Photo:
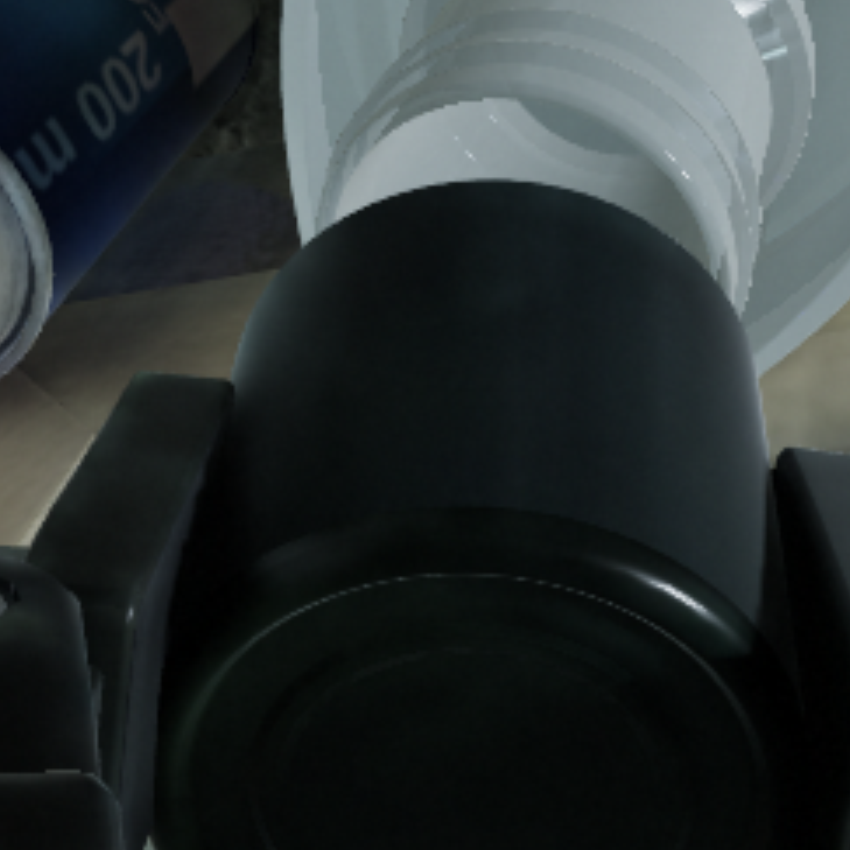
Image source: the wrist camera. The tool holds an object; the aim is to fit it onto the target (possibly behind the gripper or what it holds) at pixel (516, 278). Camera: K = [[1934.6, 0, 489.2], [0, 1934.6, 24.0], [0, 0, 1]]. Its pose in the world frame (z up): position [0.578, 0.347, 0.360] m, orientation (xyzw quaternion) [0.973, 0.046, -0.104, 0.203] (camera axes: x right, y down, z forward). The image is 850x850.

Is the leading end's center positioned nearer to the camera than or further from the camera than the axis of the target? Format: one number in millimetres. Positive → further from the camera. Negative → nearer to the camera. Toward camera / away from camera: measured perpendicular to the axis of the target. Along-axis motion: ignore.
7.5
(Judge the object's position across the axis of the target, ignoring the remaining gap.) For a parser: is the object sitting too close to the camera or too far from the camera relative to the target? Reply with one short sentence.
It is too far from the camera.
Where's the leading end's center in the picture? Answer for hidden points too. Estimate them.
[495, 403]
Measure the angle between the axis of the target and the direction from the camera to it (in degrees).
33
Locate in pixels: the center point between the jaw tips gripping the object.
[486, 535]
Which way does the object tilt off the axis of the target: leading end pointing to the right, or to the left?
Left
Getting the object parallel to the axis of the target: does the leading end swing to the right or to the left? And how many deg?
10 degrees right
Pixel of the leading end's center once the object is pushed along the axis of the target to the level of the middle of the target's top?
[512, 360]
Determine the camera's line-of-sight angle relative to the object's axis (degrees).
36
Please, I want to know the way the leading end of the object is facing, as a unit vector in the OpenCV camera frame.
[0.04, -0.41, 0.91]
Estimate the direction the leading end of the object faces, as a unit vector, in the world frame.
[-0.18, 0.01, -0.98]
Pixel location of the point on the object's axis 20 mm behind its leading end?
[484, 573]
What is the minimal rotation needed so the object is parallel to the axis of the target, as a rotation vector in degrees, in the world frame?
[-1, -11, 0]
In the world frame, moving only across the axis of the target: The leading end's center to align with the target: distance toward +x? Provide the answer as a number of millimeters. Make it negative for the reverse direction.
-0.1
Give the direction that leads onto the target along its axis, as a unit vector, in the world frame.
[0.00, 0.00, -1.00]
